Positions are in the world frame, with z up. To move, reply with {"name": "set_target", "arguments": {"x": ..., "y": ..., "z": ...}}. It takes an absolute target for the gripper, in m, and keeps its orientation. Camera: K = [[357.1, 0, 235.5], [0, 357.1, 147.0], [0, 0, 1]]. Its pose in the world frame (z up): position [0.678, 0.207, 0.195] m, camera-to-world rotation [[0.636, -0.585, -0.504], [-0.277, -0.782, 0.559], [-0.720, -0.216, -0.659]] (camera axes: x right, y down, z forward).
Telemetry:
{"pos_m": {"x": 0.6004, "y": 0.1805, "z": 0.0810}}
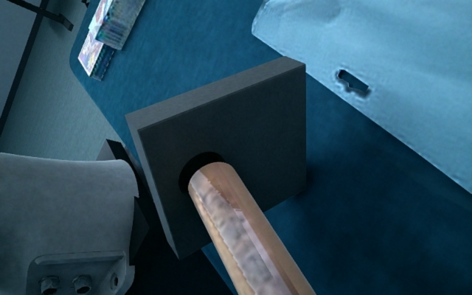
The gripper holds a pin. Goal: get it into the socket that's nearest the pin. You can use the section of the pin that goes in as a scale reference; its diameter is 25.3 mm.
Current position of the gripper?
{"x": 0.6004, "y": 0.1805, "z": 0.0810}
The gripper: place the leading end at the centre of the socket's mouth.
{"name": "set_target", "arguments": {"x": 0.5984, "y": 0.1834, "z": 0.0833}}
